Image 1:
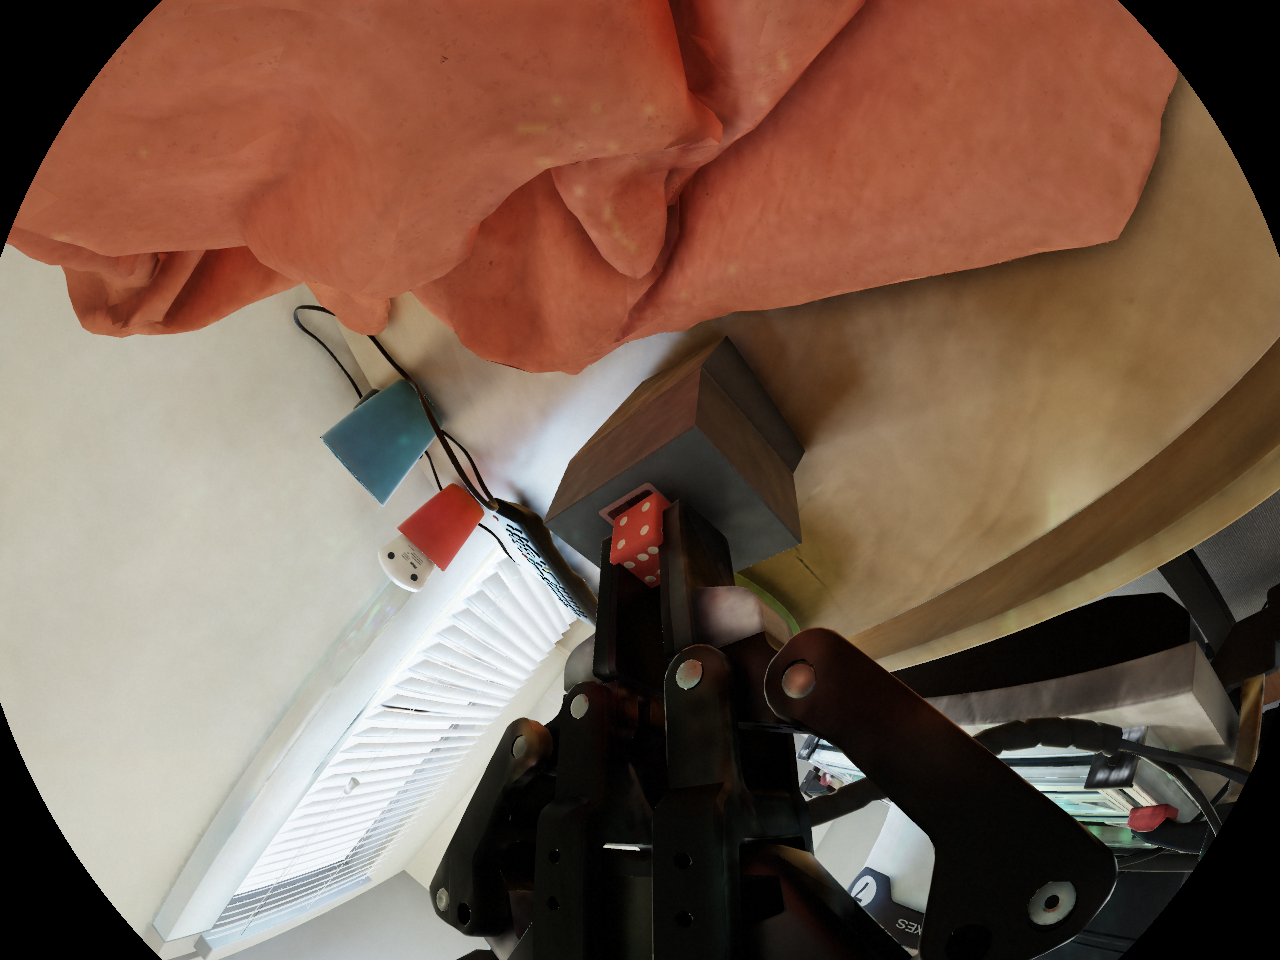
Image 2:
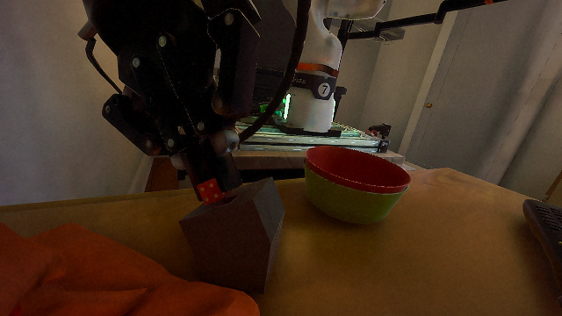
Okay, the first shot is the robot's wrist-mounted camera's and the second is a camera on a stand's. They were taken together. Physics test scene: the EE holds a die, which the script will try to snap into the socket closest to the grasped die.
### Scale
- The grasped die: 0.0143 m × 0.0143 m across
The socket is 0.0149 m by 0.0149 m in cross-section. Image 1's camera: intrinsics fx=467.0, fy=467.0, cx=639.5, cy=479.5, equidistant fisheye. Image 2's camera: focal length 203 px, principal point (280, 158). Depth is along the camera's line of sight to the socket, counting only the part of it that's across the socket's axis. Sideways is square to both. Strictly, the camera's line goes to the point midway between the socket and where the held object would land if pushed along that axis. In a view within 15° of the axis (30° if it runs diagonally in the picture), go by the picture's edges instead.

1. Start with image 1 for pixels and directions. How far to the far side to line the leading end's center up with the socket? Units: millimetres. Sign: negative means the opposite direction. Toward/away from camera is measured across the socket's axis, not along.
+3.0
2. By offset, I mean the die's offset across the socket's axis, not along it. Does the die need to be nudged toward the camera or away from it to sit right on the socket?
Away from it
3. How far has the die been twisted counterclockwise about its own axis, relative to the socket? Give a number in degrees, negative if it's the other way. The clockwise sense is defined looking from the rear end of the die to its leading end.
+0.3
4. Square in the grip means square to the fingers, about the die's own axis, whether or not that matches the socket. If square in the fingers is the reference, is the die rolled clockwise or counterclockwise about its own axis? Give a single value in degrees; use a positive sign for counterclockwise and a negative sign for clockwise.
+3.9
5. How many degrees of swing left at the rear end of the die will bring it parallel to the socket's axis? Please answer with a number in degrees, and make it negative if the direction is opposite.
+6.1
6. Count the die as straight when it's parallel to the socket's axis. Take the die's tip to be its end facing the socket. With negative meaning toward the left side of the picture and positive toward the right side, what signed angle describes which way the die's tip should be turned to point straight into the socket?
+6.1°
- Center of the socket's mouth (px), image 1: (646, 519)
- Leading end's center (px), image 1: (653, 519)
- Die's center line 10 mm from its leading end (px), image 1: (652, 550)
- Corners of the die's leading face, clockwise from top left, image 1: (613, 517), (655, 490), (694, 521), (652, 546)
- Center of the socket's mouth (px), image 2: (225, 200)
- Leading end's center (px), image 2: (219, 198)
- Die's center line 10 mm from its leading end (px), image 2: (213, 185)
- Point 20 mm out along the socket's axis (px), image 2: (214, 173)
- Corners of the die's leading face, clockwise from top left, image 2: (204, 206), (216, 198), (233, 192), (223, 199)
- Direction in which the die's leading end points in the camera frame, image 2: [0.39, 0.92, 0.03]
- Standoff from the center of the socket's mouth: 2.6 mm
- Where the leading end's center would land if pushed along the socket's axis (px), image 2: (221, 202)
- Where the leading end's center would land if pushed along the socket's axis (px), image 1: (655, 512)
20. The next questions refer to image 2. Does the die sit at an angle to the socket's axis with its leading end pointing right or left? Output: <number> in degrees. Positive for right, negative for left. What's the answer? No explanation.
+0.7
